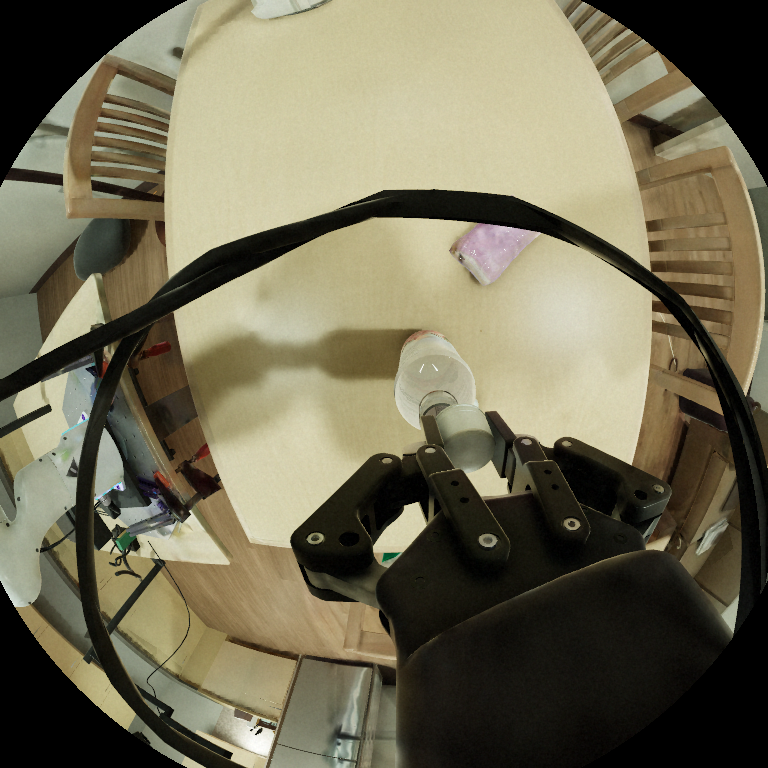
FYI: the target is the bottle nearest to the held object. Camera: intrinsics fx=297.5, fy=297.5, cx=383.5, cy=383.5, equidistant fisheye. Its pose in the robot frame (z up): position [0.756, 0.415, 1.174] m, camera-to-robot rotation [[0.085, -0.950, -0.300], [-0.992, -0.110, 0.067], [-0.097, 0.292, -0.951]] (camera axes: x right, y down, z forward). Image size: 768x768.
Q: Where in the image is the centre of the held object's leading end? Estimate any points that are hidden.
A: x=459, y=426
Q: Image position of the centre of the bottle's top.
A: x=441, y=422
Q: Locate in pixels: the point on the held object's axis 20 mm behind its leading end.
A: x=466, y=449
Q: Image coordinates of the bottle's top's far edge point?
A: x=446, y=440
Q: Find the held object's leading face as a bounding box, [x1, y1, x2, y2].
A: [431, 402, 486, 447]
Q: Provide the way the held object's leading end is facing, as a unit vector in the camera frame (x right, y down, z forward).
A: [0.01, -0.48, 0.88]
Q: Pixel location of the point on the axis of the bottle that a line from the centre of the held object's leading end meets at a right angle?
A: x=442, y=429
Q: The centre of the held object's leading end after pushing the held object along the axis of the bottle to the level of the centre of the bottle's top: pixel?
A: x=457, y=419
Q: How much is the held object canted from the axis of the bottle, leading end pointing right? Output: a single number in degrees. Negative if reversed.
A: -1
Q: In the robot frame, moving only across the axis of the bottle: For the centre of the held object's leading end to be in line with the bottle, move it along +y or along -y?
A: +y
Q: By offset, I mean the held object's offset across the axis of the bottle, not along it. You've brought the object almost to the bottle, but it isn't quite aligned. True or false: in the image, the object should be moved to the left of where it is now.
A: True
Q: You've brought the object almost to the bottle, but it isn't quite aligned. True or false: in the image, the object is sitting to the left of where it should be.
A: False
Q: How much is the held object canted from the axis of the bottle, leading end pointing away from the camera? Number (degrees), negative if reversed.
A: -13
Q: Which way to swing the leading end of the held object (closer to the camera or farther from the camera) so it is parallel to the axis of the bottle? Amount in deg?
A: Farther, 13 degrees
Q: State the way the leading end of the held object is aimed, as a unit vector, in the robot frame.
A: [0.20, 0.10, -0.98]
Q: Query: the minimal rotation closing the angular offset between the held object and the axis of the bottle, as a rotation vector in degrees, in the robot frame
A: [-6, 11, 0]
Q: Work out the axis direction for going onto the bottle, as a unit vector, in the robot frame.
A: [0.00, 0.00, -1.00]
